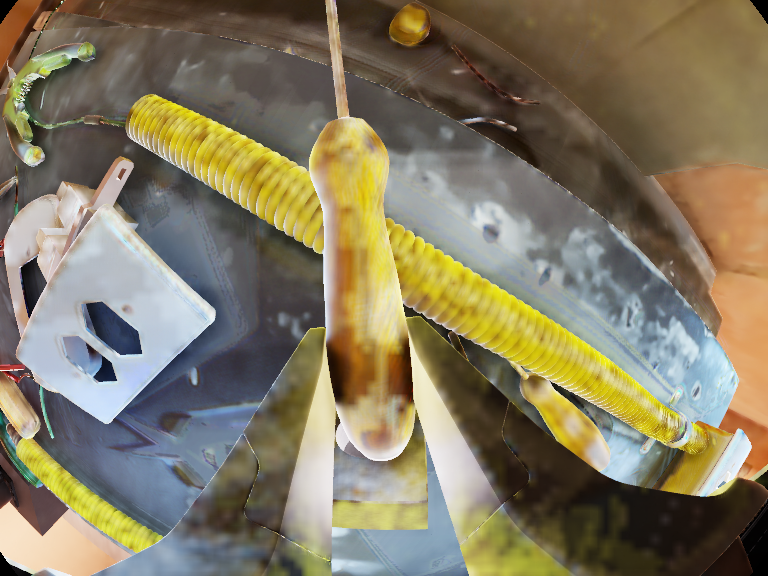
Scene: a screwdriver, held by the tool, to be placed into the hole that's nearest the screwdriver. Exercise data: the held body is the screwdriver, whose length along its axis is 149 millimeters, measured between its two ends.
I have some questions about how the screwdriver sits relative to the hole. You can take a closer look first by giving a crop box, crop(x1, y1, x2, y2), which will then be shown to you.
crop(140, 156, 560, 576)
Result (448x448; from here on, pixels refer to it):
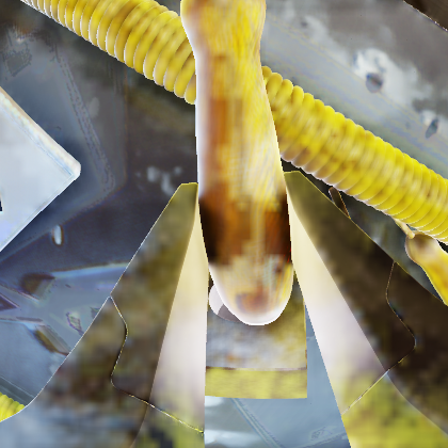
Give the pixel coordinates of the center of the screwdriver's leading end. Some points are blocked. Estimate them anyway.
(260, 311)
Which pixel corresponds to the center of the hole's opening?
(245, 293)
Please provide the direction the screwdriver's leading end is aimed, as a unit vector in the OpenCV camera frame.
[0.11, 0.92, 0.37]
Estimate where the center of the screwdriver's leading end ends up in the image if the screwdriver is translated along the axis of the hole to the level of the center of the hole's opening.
(261, 314)
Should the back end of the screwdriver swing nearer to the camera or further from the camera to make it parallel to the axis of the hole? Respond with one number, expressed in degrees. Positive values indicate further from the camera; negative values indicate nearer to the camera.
-5
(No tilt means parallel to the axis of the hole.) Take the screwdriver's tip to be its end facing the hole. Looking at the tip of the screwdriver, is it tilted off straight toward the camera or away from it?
Toward
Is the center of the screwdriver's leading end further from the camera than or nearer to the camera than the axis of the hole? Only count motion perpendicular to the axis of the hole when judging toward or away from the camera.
nearer
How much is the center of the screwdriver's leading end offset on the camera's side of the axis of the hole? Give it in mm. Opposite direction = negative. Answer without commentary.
9
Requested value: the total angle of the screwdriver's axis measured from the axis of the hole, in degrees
5
